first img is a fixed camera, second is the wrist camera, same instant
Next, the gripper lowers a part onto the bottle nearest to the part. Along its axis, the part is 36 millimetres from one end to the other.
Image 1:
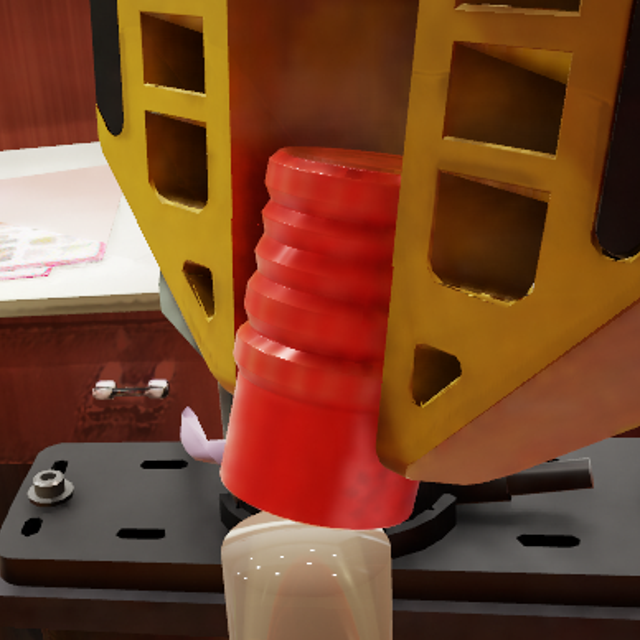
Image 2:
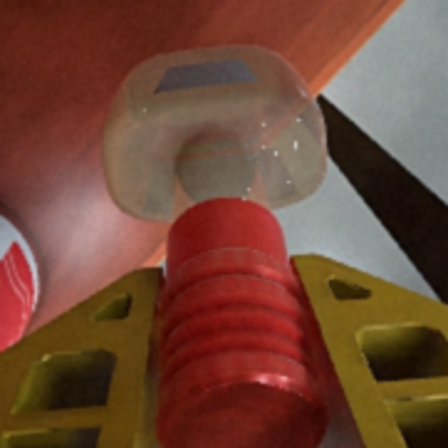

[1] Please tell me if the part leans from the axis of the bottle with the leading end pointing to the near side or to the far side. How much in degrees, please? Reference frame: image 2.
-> Near side, 18°
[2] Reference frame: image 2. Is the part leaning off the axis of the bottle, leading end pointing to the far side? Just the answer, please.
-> No
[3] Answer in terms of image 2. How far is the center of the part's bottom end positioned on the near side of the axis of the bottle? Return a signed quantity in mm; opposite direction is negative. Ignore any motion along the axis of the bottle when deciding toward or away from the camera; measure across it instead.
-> -1.9
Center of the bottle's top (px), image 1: (304, 548)
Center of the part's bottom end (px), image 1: (313, 494)
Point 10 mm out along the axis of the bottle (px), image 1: (299, 472)
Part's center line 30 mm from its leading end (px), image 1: (370, 226)
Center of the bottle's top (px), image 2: (222, 218)
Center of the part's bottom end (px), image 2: (225, 241)
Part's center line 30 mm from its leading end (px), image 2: (238, 390)
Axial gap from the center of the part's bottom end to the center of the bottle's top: 6.3 mm
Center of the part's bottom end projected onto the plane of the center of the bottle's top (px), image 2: (223, 228)
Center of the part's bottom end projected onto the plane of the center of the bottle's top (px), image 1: (316, 541)
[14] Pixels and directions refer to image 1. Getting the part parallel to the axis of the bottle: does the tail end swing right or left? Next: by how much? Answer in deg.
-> Left, 14°
